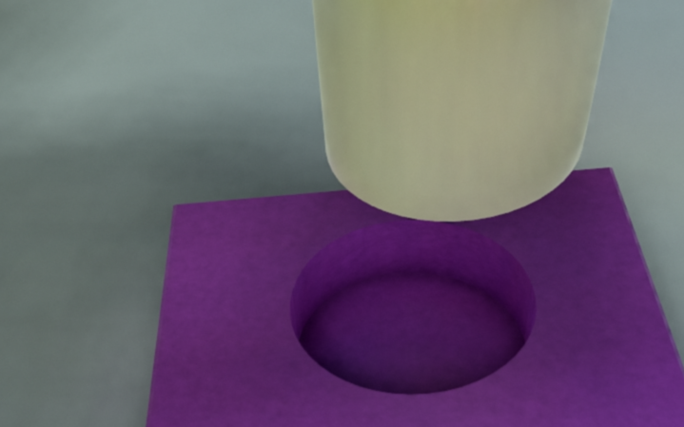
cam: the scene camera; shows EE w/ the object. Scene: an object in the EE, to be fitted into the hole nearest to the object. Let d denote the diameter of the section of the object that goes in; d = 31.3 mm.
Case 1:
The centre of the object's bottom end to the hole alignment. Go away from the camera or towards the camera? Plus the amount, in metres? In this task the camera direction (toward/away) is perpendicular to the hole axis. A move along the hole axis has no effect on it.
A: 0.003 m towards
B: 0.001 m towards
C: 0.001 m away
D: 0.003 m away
A
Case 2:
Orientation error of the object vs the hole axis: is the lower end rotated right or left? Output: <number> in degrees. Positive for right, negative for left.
0
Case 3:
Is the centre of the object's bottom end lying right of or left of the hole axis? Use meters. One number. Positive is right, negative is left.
0.005
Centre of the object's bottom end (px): (449, 153)
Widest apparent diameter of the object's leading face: 238 px
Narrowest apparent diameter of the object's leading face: 143 px
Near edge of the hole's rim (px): (404, 394)
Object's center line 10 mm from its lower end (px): (452, 86)
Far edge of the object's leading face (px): (450, 86)
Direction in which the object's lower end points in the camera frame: [0.18, 0.65, 0.74]
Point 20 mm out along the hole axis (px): (410, 195)
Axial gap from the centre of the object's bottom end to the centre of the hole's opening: 0.024 m
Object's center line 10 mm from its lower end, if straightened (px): (452, 86)
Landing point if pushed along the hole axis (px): (442, 286)
